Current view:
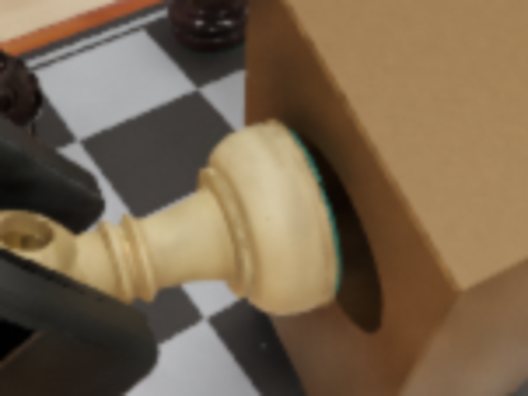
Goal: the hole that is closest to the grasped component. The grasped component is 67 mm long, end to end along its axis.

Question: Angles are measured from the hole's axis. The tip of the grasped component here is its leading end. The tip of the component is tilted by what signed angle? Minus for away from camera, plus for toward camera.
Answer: -4°
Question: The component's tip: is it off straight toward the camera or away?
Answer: Away, by 4°.
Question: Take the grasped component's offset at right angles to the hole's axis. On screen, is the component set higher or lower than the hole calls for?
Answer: higher
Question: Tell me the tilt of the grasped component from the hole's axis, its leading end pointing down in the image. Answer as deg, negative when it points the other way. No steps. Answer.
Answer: +5
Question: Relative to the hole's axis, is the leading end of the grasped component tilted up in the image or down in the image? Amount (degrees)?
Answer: down, 5°
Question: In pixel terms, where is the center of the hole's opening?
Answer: [330, 233]
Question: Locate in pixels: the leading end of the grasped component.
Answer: [301, 211]
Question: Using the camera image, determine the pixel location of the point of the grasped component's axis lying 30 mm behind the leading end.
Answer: [99, 275]
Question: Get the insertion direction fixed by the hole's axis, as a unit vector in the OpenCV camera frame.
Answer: [0.86, -0.33, 0.40]
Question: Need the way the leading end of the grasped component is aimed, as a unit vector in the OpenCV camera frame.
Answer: [0.86, -0.23, 0.45]
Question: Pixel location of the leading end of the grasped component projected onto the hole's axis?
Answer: [309, 242]
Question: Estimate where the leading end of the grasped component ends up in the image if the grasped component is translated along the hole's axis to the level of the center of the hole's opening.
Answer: [322, 202]
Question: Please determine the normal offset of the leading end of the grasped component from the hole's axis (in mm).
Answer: 5.3 mm
